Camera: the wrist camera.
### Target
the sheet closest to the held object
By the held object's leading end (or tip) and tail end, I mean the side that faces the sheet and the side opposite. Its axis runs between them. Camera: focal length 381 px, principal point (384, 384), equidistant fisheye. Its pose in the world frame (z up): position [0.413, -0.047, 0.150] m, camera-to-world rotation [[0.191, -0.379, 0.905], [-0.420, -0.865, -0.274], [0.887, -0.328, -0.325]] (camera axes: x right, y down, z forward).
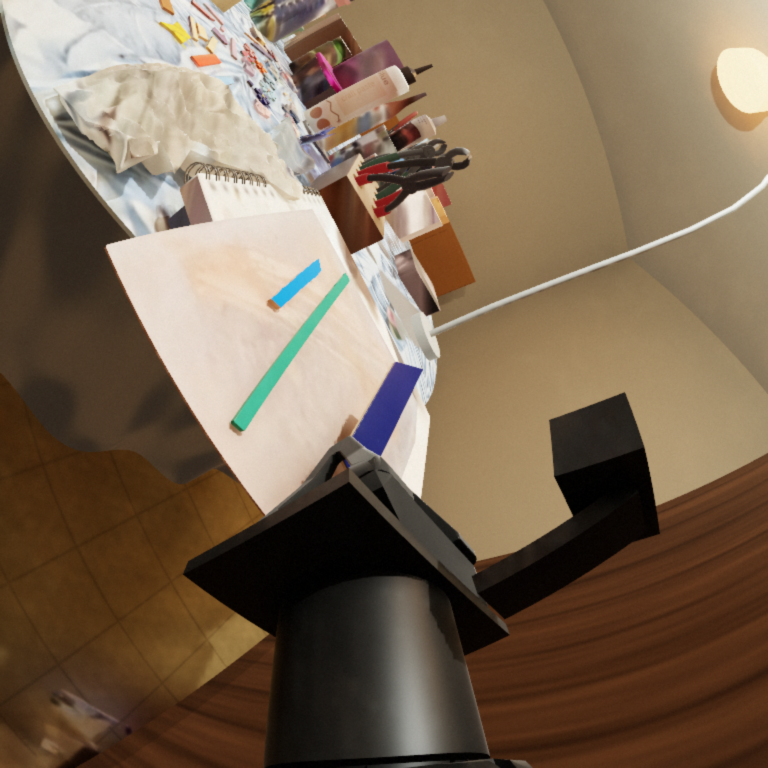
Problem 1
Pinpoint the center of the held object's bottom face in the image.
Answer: (384, 408)

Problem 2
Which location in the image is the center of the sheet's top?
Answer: (336, 369)

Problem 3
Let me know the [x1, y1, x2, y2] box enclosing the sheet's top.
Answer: [90, 208, 419, 641]

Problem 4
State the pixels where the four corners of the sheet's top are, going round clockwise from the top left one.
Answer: (90, 247), (317, 208), (419, 409), (380, 641)

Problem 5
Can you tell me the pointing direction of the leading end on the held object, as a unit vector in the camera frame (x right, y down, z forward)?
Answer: [-0.73, 0.30, 0.61]

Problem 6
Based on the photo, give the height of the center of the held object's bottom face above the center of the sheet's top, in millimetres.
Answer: 32.6 mm

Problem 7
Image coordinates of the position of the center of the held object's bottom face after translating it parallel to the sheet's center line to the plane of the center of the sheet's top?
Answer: (338, 423)

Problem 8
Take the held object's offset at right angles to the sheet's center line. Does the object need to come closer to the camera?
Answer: No.

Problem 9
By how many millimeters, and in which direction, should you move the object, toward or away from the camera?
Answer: 26.8 mm away from the camera

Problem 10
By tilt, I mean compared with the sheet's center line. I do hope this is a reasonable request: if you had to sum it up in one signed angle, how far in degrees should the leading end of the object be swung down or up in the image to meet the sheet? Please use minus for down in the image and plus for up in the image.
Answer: +2°

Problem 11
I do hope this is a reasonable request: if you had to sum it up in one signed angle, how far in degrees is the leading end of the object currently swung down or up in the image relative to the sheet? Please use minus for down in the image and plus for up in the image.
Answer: -2°

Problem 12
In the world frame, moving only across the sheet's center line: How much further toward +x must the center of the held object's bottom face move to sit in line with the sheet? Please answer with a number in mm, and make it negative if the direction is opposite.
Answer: +35.3

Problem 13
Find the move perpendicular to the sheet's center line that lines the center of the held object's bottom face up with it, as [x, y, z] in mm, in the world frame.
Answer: [35.3, 26.0, 0.0]

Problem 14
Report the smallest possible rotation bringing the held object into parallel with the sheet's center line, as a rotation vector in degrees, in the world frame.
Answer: [7, 18, 0]

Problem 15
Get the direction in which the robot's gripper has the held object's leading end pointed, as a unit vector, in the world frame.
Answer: [0.30, -0.12, -0.95]

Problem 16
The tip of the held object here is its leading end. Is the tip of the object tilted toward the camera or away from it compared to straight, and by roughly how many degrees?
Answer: Away from the camera, 19°

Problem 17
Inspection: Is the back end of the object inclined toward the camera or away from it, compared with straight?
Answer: The back end is inclined 19° toward the camera.
